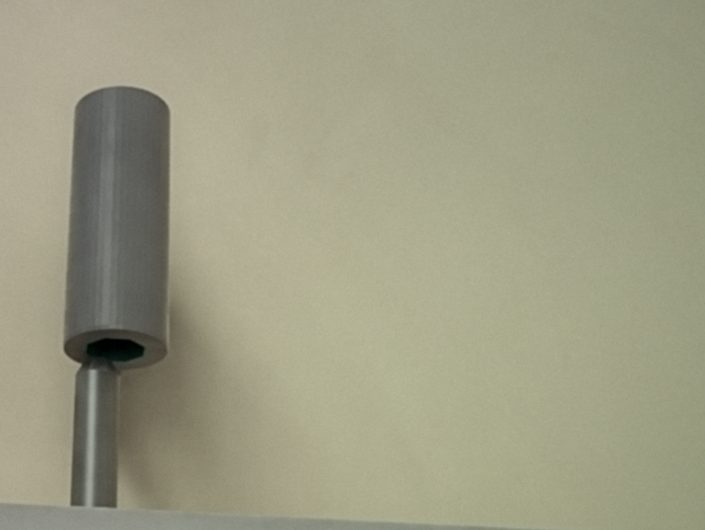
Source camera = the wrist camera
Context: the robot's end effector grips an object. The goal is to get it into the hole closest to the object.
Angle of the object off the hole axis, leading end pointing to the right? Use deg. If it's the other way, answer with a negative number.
0

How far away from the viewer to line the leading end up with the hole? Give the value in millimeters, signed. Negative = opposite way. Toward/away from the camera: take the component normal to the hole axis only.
-3.7

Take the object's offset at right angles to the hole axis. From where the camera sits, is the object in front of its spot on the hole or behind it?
behind

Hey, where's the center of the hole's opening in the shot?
(115, 350)

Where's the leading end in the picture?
(98, 360)

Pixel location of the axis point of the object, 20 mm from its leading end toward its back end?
(94, 482)

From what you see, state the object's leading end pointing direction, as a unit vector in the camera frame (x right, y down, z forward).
[0.03, -0.90, 0.43]

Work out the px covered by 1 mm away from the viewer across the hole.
2.5

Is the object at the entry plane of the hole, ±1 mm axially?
yes

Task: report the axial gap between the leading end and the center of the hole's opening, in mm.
0.3 mm

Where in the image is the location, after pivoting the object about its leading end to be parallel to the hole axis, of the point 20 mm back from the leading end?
(93, 482)

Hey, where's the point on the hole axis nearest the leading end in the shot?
(115, 352)

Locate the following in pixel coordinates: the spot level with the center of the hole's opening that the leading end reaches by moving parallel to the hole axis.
(98, 358)

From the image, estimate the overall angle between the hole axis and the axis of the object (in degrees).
0 deg
